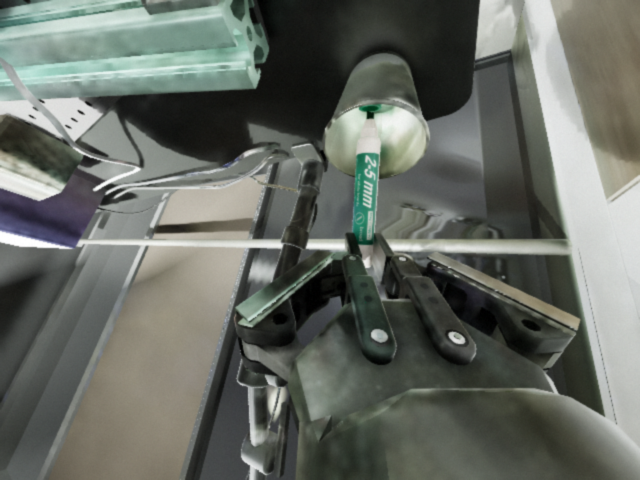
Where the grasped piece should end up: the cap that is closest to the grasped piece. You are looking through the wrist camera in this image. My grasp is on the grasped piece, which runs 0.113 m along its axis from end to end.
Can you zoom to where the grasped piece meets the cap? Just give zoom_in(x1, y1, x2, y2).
zoom_in(330, 70, 430, 170)
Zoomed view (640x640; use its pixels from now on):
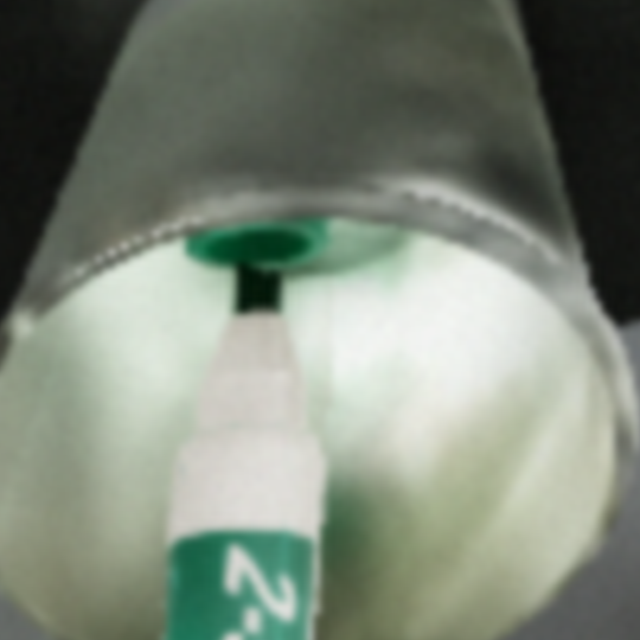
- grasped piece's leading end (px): [254, 263]
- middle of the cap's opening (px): [257, 248]
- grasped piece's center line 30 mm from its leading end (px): [237, 541]
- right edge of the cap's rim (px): [313, 245]
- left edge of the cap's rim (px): [201, 250]
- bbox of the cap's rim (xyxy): [202, 229, 313, 265]
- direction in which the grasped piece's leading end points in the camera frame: [0.04, -0.99, -0.12]
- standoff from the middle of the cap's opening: 2.7 mm
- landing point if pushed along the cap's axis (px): [256, 236]
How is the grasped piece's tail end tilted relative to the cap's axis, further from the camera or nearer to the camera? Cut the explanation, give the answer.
nearer
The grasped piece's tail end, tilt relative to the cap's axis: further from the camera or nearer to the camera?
nearer
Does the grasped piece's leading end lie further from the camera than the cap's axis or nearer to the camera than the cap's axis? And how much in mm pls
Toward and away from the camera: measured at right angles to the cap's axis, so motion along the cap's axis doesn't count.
nearer, 4.0 mm
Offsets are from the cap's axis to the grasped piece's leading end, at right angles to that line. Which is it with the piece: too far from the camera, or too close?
Too close to the camera, 4.0 mm.
